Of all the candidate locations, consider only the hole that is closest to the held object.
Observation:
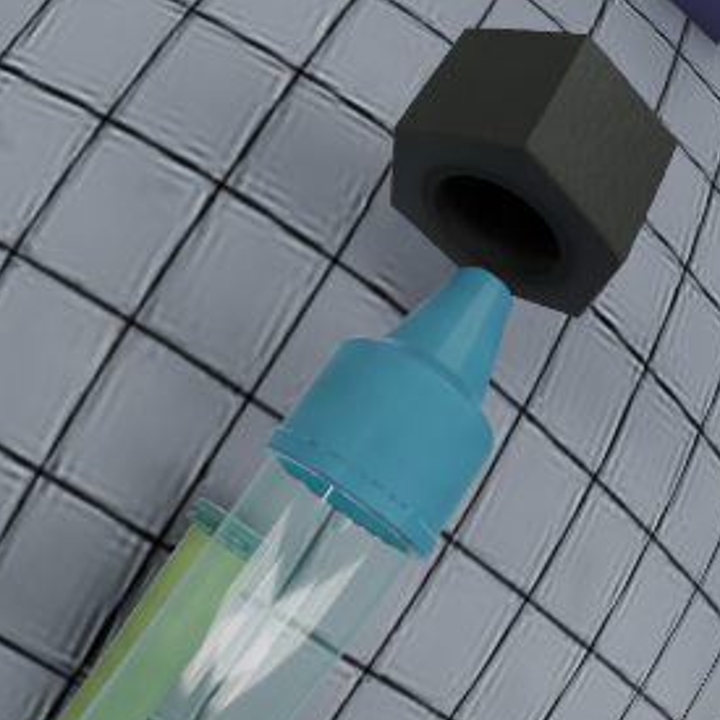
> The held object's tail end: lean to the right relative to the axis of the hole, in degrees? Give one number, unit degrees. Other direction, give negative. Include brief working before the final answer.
Leading end at (487, 285)
50 mm back along its center line: (335, 515)
If it were straight, that would be at (338, 517)
The difference has a component of 3.9 px to the left
At about 6.03 px/mm, that's 3.9 / 6.03 = 0.6 mm
Its tail end leans asin(0.6 / 50) = 1° that way, so its leading end points to the right
Final answer: -1
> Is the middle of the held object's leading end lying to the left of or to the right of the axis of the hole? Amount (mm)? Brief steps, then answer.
Leading end at (487, 285), hole at (495, 227)
Gap along the axis ≈ 14.4 mm
Pushed straight in, it lands at (520, 228)
Its miss has a component of 21.7 px to the right
Scale that way ≈ 5.38 px/mm
Offset = 21.7 / 5.38 = 4.0 mm
Final answer: right, 4.0 mm
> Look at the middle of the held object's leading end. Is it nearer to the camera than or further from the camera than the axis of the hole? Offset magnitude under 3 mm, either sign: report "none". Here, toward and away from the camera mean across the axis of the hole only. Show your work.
Leading end at (487, 285), hole at (495, 227)
Gap along the axis ≈ 14.4 mm
Pushed straight in, it lands at (520, 228)
Its miss has a component of 12.1 px nearer to the camera
Scale that way ≈ 2.68 px/mm
Offset = 12.1 / 2.68 = 4.5 mm
Final answer: nearer
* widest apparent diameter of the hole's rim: 145 px
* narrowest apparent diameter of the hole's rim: 71 px
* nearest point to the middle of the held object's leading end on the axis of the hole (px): (462, 282)
